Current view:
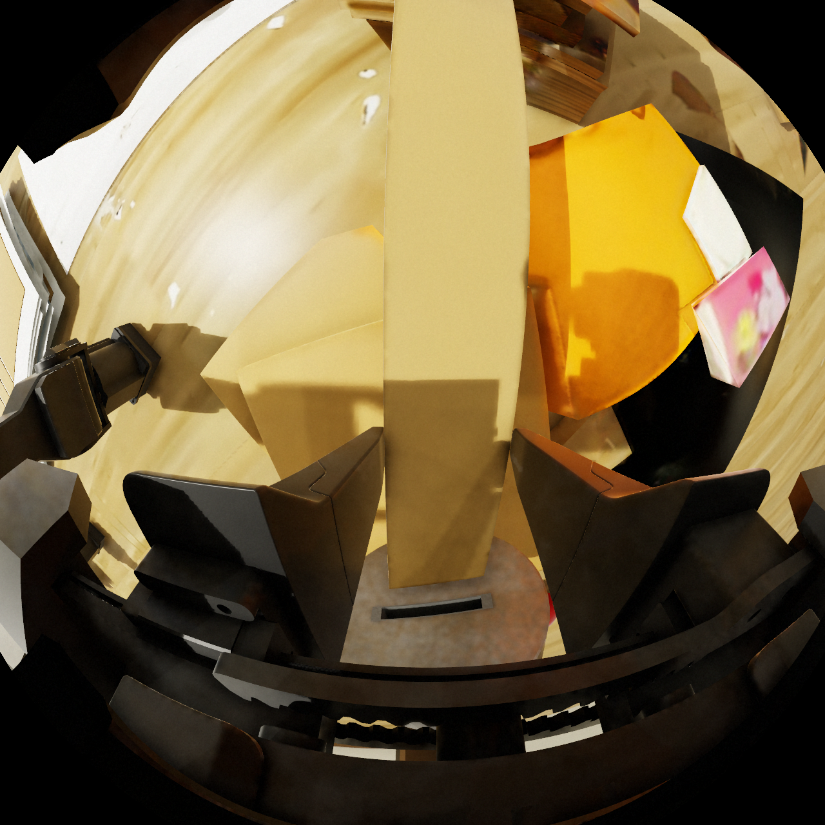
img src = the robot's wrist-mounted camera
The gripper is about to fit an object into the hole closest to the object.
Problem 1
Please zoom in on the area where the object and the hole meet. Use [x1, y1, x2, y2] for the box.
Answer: [130, 250, 600, 720]
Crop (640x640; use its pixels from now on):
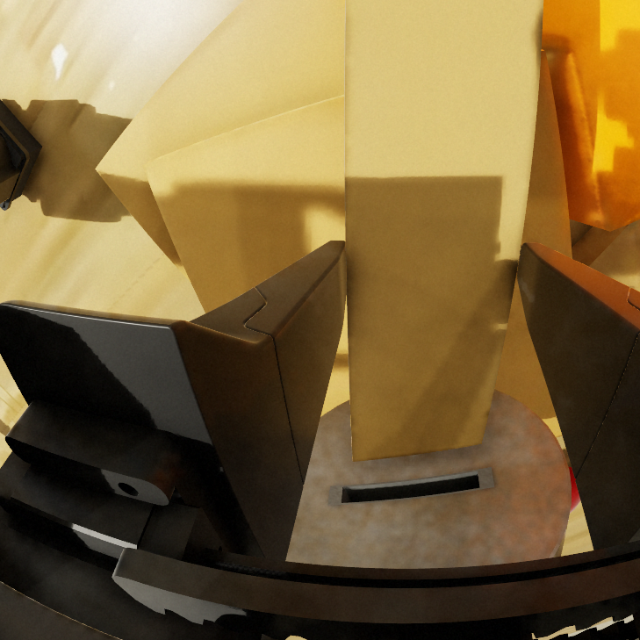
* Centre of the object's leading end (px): (417, 453)
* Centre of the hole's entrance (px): (408, 489)
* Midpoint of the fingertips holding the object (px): (431, 262)
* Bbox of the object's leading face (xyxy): [352, 441, 481, 461]
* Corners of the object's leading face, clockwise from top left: (352, 456), (479, 441), (481, 446), (352, 461)
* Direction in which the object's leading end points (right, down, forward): [-0.02, 0.92, 0.38]
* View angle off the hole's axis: 32°
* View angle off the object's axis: 38°
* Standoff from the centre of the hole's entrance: 14.0 mm
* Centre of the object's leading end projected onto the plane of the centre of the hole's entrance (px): (424, 473)
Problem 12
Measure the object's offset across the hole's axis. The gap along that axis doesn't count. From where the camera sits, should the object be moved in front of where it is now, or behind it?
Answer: in front
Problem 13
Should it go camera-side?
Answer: Yes.
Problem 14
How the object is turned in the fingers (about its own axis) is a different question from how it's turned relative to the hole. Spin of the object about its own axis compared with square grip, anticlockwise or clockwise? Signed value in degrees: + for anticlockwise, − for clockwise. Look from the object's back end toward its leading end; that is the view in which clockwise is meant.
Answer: 10
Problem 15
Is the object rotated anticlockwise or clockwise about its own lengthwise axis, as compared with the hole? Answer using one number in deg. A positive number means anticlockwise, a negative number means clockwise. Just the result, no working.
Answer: 10
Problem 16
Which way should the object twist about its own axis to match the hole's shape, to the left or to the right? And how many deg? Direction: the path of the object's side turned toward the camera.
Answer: 10° left
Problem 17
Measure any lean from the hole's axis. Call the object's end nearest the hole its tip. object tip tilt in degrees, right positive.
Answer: -15
